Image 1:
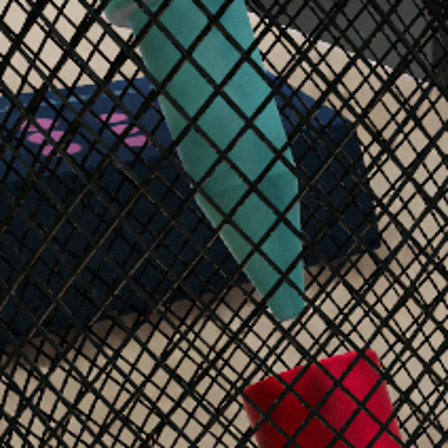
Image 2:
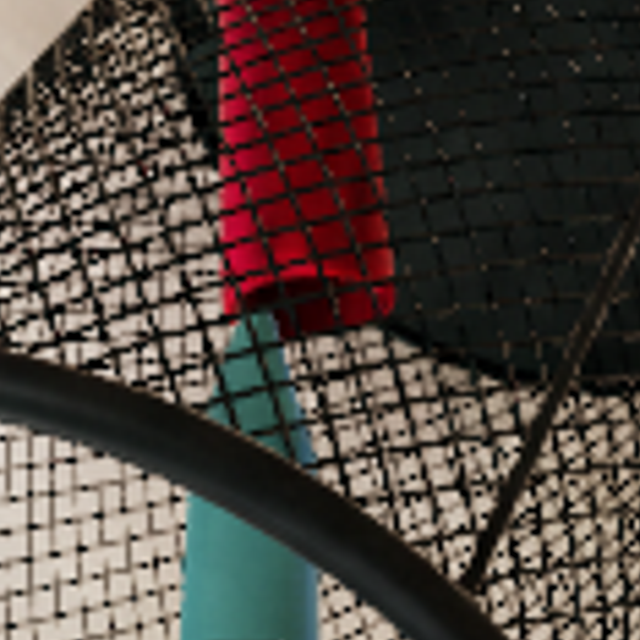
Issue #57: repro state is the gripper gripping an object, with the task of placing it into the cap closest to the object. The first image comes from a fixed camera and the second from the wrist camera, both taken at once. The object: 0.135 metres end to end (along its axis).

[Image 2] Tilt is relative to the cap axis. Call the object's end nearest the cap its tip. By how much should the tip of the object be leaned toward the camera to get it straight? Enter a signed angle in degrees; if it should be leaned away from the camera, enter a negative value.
8°

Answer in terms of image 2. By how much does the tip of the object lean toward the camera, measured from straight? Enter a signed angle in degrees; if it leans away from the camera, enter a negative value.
-8°

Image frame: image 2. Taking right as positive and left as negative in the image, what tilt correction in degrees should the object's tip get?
-3°

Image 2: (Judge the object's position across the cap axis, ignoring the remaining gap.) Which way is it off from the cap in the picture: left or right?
Left

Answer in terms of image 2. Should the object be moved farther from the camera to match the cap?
Yes
